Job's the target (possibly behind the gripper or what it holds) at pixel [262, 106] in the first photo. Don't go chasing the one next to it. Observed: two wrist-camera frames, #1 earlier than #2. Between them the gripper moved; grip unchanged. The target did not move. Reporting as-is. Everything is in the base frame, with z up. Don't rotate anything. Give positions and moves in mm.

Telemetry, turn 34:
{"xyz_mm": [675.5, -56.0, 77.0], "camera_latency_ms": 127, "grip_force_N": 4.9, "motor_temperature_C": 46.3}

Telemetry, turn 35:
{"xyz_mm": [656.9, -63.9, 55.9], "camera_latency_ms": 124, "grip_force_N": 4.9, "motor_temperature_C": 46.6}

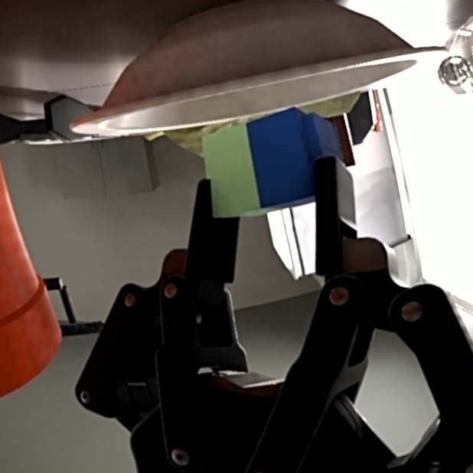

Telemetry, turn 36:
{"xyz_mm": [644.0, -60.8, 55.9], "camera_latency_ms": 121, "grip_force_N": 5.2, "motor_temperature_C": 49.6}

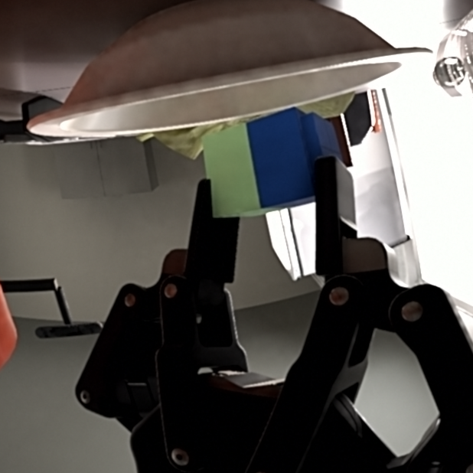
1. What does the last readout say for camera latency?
121 ms

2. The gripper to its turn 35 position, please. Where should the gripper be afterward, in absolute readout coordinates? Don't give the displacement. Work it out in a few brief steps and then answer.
Now at [644.0, -60.8, 55.9]
Move by [12.9, -3.1, 0.0]
x: 644.0 + 12.9 = 656.9
y: -60.8 - 3.1 = -63.9
z: 55.9 + 0.0 = 55.9
So: [656.9, -63.9, 55.9]
